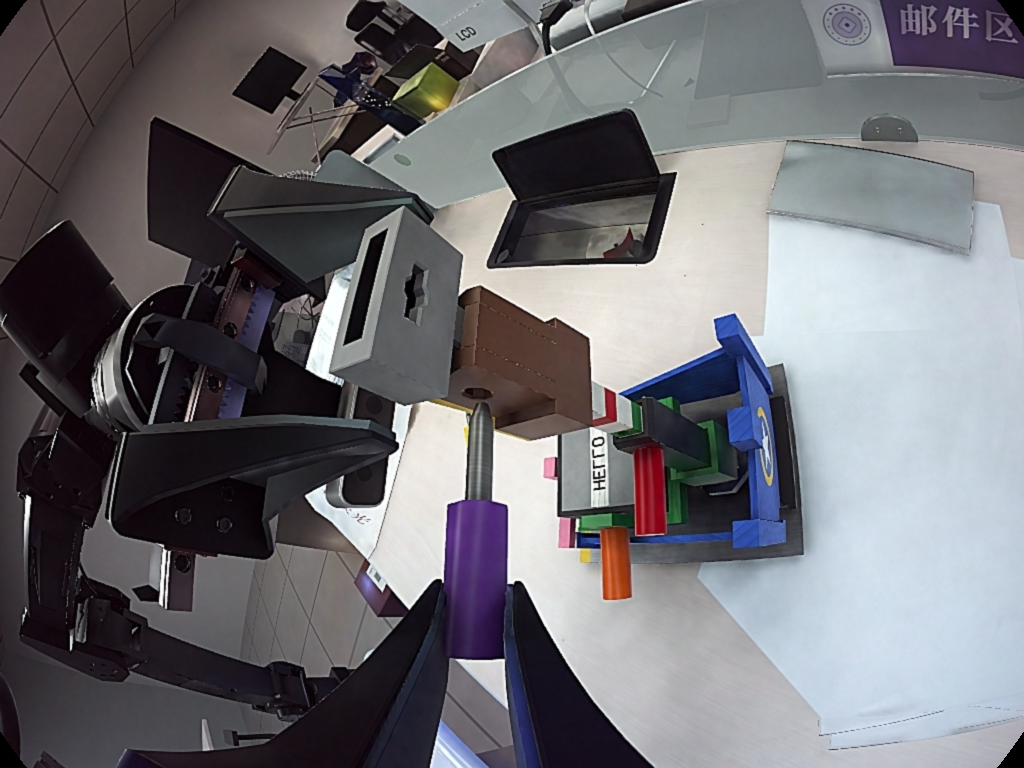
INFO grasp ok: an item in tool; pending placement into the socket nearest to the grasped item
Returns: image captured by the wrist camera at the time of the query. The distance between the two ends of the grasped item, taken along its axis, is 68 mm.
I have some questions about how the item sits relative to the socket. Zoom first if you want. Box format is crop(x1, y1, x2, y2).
crop(400, 340, 560, 500)
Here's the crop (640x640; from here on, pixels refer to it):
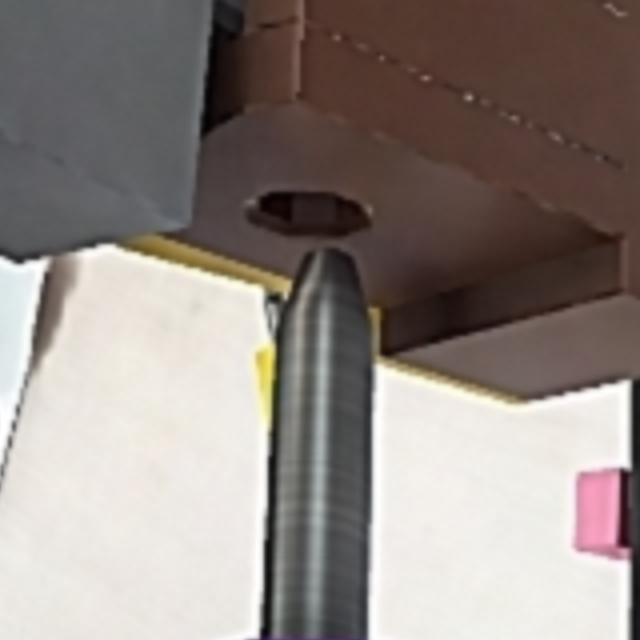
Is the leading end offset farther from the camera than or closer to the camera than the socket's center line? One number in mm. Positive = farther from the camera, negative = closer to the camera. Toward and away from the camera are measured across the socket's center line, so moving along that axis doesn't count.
1.6
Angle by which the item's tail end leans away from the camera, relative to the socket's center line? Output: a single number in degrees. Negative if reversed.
-9.0
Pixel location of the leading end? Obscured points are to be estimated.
(328, 257)
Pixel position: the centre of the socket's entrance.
(307, 213)
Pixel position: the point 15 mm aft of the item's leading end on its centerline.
(320, 454)
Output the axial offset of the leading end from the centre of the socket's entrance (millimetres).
2.6
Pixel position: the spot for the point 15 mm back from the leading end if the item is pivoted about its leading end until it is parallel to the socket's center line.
(316, 464)
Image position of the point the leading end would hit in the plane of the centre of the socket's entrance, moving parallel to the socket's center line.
(330, 223)
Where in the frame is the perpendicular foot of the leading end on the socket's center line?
(305, 248)
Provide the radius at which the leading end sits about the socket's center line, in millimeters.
2.3
